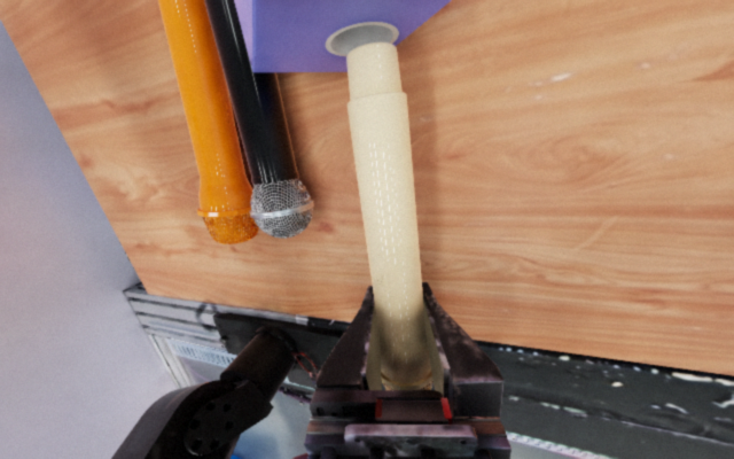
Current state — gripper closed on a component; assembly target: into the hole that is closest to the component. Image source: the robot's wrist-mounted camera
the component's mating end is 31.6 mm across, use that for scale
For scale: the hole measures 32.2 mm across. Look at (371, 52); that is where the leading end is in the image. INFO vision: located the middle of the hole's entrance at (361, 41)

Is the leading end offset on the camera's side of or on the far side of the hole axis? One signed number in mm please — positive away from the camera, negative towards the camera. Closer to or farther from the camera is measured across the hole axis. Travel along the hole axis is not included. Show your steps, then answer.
Leading end at (371, 52), hole at (361, 41)
Gap along the axis ≈ 7.3 mm
Pushed straight in, it lands at (369, 34)
Its miss has a component of 5.6 px towards the camera
Scale that way ≈ 0.89 px/mm
Offset = 5.6 / 0.89 = 6.3 mm
Final answer: -6.3
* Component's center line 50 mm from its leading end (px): (382, 157)
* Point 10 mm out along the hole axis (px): (364, 64)
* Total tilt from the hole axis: 0°
